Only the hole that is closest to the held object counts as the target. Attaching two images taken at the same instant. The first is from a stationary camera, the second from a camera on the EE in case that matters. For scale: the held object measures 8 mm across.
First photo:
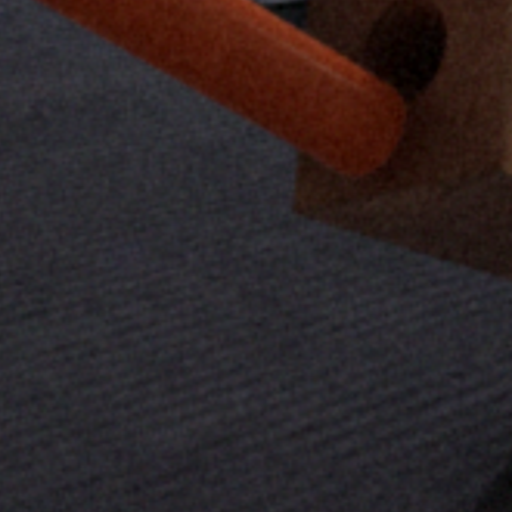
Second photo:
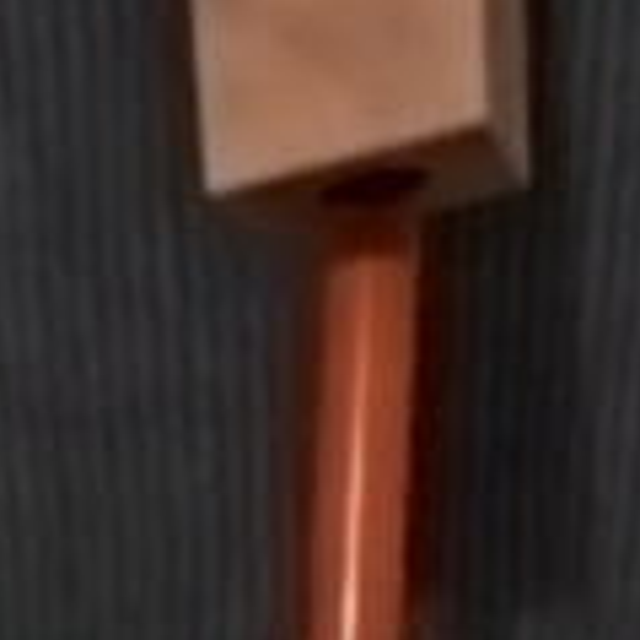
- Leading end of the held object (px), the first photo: [371, 132]
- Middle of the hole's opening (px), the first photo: [403, 49]
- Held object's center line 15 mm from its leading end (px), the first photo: [231, 50]
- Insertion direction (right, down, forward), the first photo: [0.69, 0.32, 0.65]
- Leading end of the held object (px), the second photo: [373, 228]
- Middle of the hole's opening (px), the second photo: [374, 187]
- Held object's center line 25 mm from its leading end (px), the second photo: [359, 521]
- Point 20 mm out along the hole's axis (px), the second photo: [386, 442]
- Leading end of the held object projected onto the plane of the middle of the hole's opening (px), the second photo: [372, 211]
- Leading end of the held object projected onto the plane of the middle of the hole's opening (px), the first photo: [382, 136]
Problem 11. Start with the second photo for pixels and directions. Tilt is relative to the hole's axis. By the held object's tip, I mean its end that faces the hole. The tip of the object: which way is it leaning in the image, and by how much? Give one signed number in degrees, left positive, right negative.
-6°
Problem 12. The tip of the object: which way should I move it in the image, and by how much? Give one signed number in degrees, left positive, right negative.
6°
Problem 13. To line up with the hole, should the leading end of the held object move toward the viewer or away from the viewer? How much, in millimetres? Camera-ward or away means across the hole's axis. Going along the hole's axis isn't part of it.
Toward, 7.3 mm
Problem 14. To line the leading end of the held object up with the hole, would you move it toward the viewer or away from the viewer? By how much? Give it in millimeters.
Toward, 7.3 mm
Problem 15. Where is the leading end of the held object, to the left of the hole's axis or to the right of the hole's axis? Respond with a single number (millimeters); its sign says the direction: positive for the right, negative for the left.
-0.3
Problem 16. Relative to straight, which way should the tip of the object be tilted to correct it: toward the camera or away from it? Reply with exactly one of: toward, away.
toward
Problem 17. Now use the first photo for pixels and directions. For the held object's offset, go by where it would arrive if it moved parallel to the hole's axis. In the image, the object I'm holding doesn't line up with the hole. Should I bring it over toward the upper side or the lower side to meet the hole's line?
upper
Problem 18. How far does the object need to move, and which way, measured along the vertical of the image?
7.2 mm toward the top
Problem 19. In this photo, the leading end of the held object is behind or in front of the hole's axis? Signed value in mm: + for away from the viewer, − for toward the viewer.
-1.4
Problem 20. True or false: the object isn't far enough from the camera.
True
